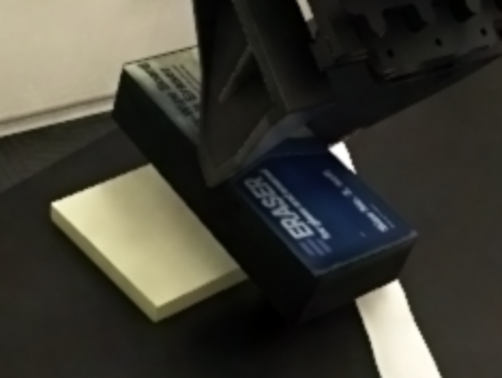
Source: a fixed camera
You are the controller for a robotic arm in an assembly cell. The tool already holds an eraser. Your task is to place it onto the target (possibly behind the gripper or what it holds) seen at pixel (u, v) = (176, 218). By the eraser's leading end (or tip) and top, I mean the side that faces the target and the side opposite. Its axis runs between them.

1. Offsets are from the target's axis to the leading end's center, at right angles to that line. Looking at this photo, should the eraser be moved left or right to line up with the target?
It should be moved left.
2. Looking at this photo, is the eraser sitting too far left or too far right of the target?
It's sitting too far right.
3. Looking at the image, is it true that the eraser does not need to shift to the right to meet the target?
Yes
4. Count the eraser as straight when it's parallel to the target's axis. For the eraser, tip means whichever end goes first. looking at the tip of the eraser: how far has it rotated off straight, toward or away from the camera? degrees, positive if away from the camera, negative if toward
+5°
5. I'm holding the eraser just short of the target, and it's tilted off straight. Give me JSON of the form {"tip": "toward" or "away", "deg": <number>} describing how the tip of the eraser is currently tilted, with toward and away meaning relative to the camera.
{"tip": "away", "deg": 5}
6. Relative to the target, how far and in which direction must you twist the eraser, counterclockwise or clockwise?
Twist it 2° counterclockwise.
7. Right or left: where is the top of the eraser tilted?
right
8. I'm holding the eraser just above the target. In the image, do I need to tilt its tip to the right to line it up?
Yes
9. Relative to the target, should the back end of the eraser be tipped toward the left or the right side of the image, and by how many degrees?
Toward the left side, 10 degrees
